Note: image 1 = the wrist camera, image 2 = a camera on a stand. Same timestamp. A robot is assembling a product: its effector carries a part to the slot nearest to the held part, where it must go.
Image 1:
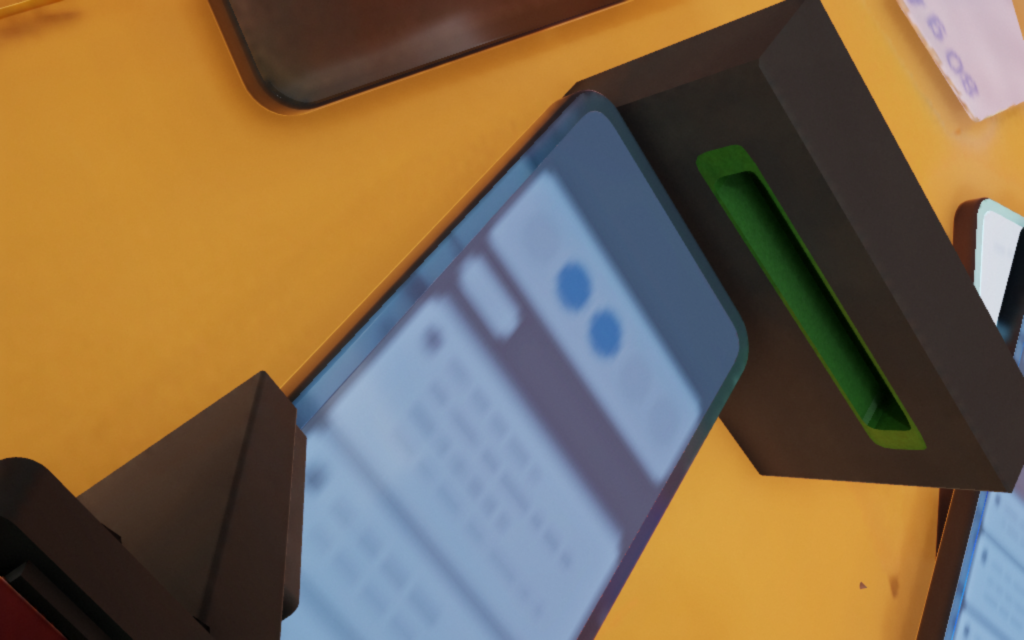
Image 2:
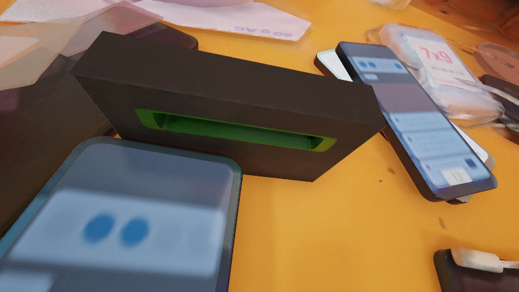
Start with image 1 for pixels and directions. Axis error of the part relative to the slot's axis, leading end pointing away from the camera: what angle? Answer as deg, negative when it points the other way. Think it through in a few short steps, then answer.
If it were straight, the part would be seen about 52° from end-on
It's seen about 44° from end-on
Its back end leans 52 - 44 = 8° towards the camera, so its leading end points away from the camera
Final answer: 8
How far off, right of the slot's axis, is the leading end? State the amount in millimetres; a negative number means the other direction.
-34.7
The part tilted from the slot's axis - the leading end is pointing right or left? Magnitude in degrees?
Left, 2 degrees
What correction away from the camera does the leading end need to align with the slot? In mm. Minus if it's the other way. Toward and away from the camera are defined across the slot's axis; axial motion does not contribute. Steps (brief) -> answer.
Image 1: leading end at (667, 220), slot at (816, 310)
Image 2: leading end at (171, 151), slot at (242, 133)
Let g be the gap along the axis, d the offset away from image 1's camera, and s the offset to the right in image 1
s ≈ -34.7 mm
In image 1 it looks -1.2 mm out along the axis: 0.78 g + 0.62 d + 0.07 s = -1.2
In image 2 it looks -31.7 mm across the axis (right is positive): 0.52 d + 0.85 s = -31.7
Solving: g = 4.9 mm, d = -4.2 mm
Final answer: 4.2
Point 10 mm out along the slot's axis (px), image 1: (795, 344)
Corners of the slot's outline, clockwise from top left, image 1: (708, 179), (754, 169), (914, 430), (868, 429)
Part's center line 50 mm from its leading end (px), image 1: (548, 385)
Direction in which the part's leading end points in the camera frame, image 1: [0.50, -0.63, 0.59]
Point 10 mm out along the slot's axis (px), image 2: (240, 153)
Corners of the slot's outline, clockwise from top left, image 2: (151, 111), (325, 138), (313, 150), (158, 128)
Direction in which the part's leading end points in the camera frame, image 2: [0.06, -0.79, 0.61]
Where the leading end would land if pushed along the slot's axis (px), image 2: (174, 143)
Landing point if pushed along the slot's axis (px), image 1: (678, 206)
